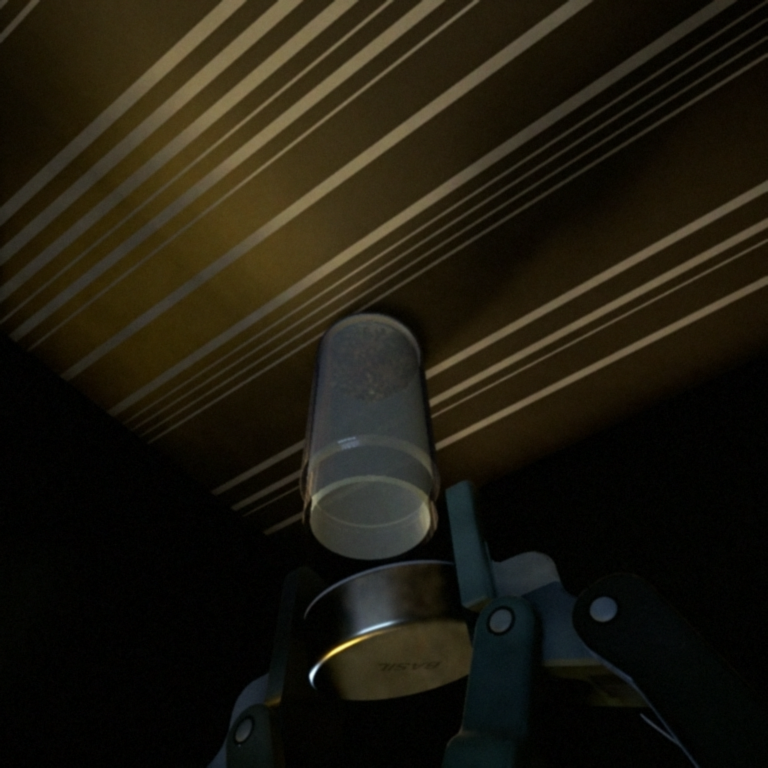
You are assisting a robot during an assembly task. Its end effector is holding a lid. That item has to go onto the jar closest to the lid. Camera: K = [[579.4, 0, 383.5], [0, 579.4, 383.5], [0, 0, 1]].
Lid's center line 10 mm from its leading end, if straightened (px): (397, 646)
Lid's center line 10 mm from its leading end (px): (404, 648)
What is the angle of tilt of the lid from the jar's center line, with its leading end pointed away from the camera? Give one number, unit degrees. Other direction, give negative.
-8
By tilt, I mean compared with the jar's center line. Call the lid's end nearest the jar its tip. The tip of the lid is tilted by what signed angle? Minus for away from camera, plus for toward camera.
+8°
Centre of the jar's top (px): (370, 491)
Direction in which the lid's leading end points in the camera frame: [-0.18, -0.70, 0.69]
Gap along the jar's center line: 43.6 mm
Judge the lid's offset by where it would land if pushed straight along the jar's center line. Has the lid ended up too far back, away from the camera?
No
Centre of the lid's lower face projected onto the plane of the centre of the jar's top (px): (390, 476)
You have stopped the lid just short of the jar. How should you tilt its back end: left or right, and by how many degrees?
Left, 9°
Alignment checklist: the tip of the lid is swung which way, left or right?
left
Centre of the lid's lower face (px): (395, 606)
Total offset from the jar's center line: 9.1 mm
